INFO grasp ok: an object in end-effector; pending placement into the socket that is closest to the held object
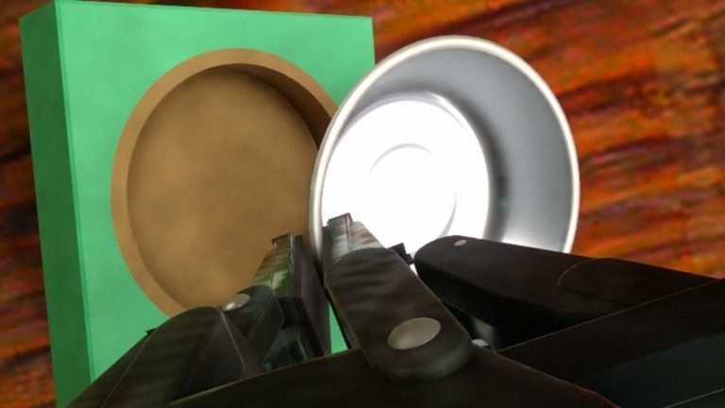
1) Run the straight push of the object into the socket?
No. Tilt the object's back end 5.6 degrees up in the image and 7.9 degrees away from the camera, pivoting on its leading end. Shift the object 0.1 cm up in the image and 2.5 cm towards the camera. Then push it straight in.

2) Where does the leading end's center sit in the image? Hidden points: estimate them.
[406, 196]

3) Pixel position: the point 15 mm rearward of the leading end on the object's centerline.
[442, 203]

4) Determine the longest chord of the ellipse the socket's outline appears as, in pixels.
261

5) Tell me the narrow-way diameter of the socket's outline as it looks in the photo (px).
225

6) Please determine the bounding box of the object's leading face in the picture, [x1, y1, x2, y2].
[308, 85, 491, 304]

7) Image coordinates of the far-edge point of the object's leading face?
[491, 197]

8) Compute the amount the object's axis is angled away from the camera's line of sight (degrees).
34.6

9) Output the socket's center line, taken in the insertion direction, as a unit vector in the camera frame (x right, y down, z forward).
[-0.63, -0.01, 0.78]

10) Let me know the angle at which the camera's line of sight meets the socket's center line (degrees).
31.4

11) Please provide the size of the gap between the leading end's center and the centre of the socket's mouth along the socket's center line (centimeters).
3.2

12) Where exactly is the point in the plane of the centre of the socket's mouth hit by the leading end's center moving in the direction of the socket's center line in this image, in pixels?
[329, 196]
